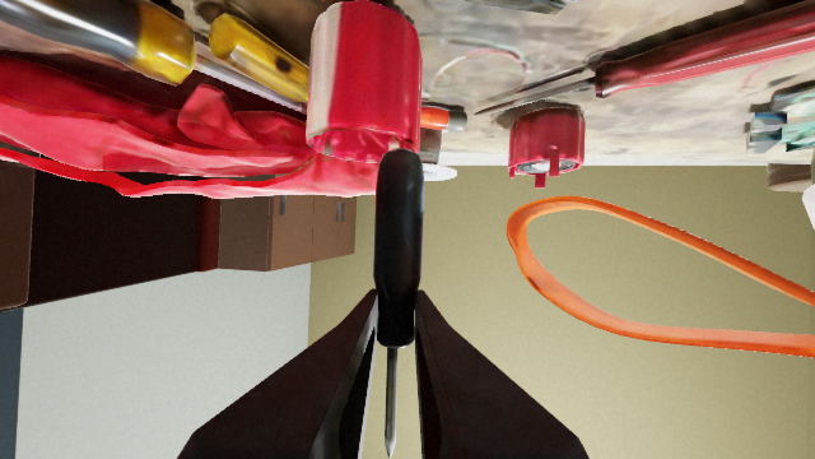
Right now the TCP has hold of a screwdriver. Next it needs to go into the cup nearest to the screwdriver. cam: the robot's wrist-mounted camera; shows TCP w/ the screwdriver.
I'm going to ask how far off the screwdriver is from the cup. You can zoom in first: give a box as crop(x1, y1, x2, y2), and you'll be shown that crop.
crop(230, 0, 580, 350)
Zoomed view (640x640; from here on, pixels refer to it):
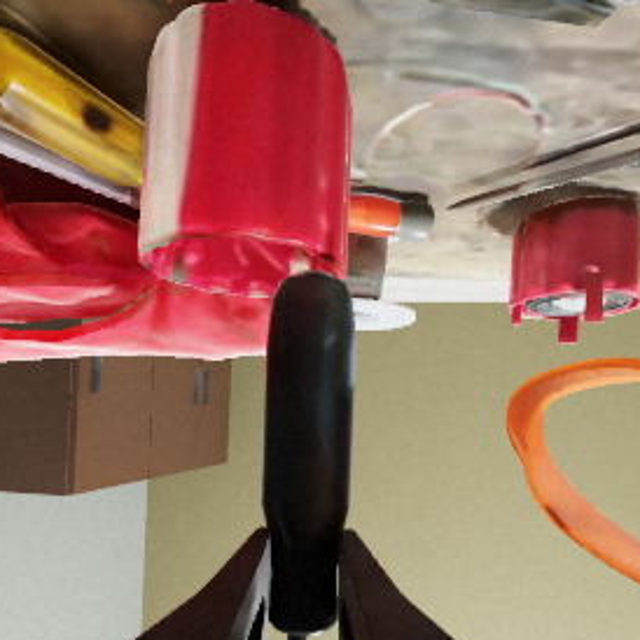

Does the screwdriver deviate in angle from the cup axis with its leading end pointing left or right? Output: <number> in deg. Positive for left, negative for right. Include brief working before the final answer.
Leading end at (313, 276)
50 mm back along its center line: (307, 489)
If it were straight, that would be at (305, 489)
The difference has a component of 1.8 px right
At about 4.29 px/mm, that's 1.8 / 4.29 = 0.4 mm
Its back end leans asin(0.4 / 50) = 0° that way
Answer: 0

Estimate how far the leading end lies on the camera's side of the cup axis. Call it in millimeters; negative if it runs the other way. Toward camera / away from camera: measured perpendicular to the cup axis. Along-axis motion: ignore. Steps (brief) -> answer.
Leading end at (313, 276), cup at (245, 271)
Gap along the axis ≈ 2.8 mm
Pushed straight in, it lands at (314, 264)
Its miss has a component of 12.1 px toward the camera
Scale that way ≈ 1.29 px/mm
Offset = 12.1 / 1.29 = 9.4 mm
Answer: 9.4
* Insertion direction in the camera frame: [0.04, -1.00, 0.01]
